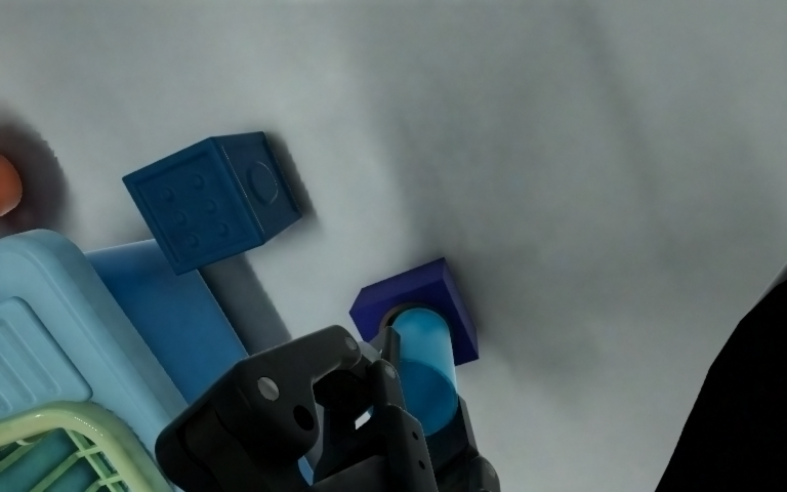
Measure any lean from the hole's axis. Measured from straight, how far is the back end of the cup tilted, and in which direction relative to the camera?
2°, away from the camera

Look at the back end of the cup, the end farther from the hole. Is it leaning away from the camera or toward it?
Away

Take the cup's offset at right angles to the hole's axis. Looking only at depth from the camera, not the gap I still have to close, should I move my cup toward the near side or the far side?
Toward the far side.

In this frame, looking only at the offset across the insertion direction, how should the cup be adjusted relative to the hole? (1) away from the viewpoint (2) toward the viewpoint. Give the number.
1

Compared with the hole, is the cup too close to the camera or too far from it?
Too close

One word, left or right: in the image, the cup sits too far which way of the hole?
right
